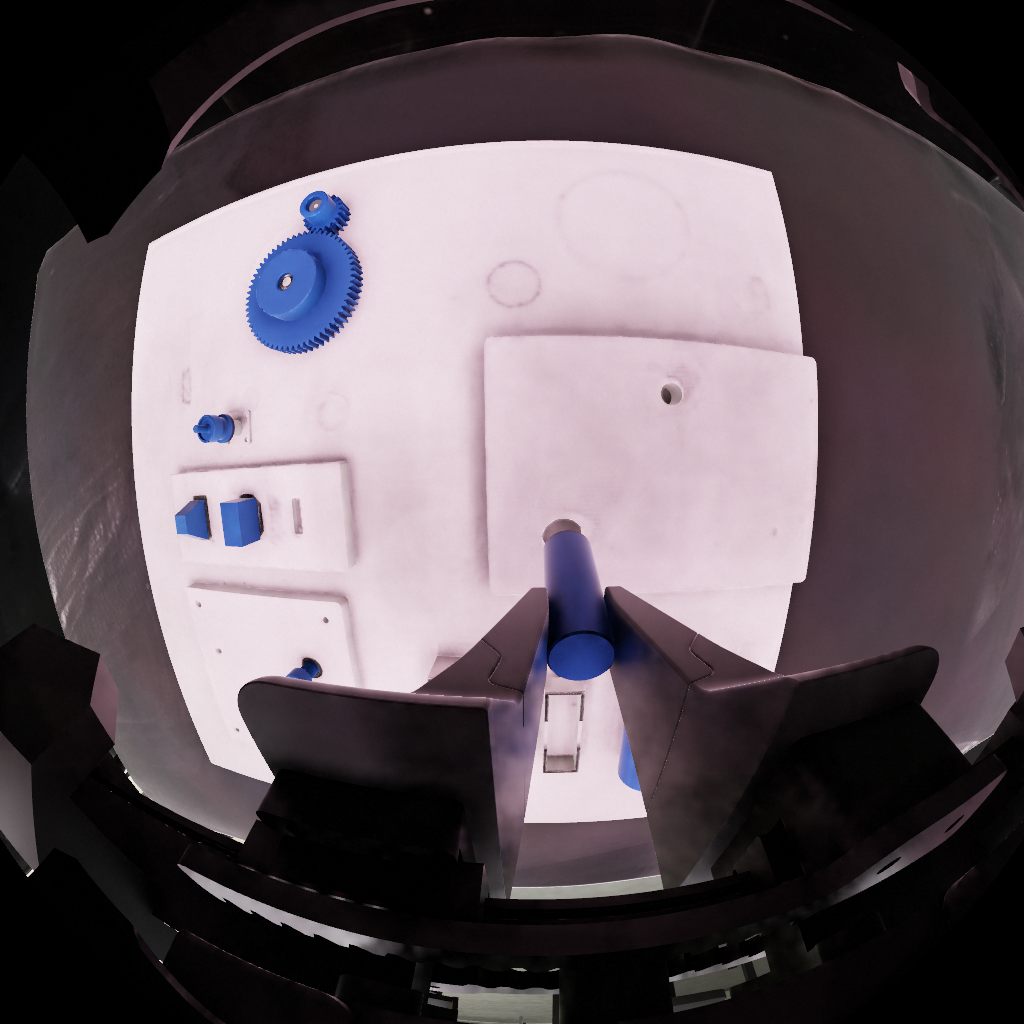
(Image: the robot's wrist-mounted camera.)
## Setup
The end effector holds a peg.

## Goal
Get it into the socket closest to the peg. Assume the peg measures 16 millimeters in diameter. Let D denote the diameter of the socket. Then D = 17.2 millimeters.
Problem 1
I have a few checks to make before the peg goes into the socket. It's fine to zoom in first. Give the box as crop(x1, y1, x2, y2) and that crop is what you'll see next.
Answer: crop(440, 440, 690, 690)
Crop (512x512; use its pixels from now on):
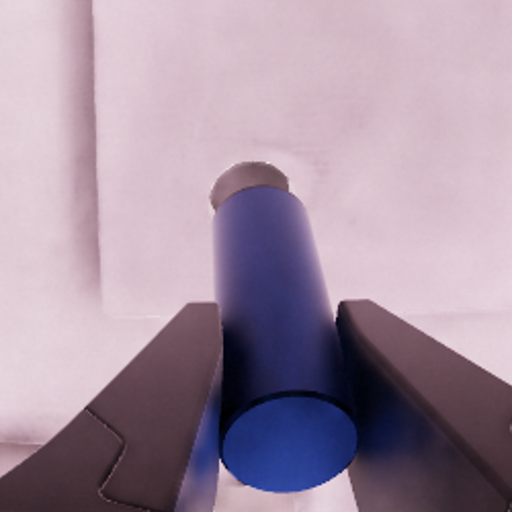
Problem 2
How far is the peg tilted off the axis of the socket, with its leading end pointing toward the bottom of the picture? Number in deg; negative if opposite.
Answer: -14
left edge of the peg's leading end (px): [210, 228]
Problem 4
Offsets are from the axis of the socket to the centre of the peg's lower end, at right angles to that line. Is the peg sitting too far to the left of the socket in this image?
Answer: Yes
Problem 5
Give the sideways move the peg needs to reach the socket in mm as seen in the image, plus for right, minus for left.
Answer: +0.9 mm
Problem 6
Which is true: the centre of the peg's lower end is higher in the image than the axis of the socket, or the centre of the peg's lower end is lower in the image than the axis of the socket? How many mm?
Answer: higher, 3.7 mm
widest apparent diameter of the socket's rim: 88 px
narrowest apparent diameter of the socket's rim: 84 px
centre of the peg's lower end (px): [260, 228]
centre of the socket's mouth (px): [252, 204]
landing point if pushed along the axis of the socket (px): [248, 185]
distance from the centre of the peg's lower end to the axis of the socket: 3.8 mm
